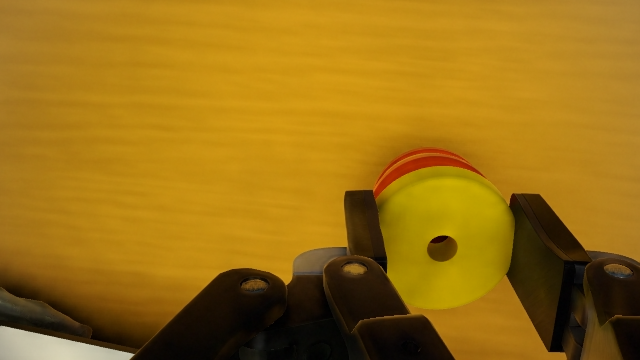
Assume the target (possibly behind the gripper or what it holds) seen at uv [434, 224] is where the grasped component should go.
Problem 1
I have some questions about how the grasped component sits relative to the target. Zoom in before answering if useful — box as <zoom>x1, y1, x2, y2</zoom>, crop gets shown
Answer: <zoom>330, 80, 580, 330</zoom>
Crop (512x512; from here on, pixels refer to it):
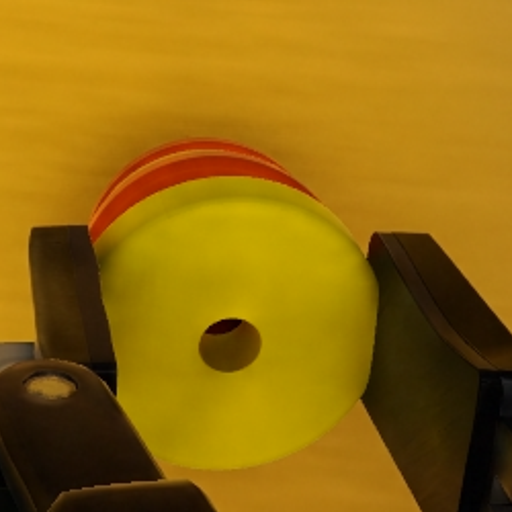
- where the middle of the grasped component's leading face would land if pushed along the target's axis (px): (209, 285)
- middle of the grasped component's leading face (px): (217, 308)
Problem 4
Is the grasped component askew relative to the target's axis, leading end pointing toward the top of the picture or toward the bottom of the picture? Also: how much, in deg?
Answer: up, 15 degrees
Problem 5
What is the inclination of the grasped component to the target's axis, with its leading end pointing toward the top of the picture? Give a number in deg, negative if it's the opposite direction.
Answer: 15
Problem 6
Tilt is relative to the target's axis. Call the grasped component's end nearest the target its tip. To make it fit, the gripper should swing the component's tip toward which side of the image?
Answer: Right
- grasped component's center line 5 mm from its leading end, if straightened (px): (221, 318)
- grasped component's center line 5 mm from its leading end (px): (224, 328)
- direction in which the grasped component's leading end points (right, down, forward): [-0.01, -0.42, 0.91]
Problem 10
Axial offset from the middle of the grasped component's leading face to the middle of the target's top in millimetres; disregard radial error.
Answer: Unclear when looking along the axis: roughly 3 to 23 mm. A look from the side would settle it.
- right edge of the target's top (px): (355, 298)
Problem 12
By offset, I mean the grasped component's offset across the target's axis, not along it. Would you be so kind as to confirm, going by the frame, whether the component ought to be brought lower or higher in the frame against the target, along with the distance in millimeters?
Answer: Lower, 1 mm
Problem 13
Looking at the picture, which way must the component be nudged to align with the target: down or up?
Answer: Down
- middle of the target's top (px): (214, 295)
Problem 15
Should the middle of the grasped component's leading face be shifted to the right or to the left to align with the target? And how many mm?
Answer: right, 1 mm
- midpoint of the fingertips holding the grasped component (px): (221, 300)
